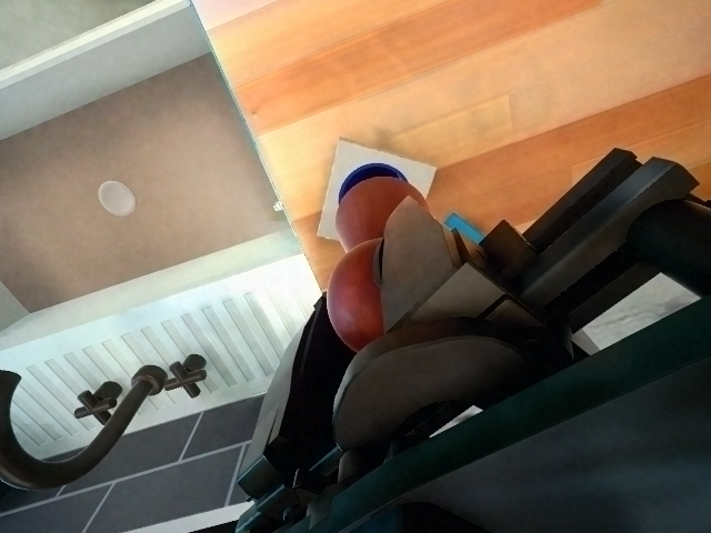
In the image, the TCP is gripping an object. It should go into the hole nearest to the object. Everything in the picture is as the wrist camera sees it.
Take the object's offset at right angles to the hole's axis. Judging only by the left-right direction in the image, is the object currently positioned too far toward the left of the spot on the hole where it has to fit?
Yes
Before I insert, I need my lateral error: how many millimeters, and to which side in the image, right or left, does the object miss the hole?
4 mm, left
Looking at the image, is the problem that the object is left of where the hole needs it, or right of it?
It's left of it.
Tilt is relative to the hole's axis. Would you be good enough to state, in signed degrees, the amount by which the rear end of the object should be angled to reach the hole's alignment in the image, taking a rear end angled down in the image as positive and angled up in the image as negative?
-4°
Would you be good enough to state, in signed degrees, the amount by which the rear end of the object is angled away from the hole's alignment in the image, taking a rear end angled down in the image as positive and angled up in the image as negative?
+4°
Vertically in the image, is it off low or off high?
High
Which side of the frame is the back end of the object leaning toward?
Left
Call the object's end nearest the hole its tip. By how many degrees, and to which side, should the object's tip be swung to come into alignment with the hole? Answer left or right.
6 degrees, left
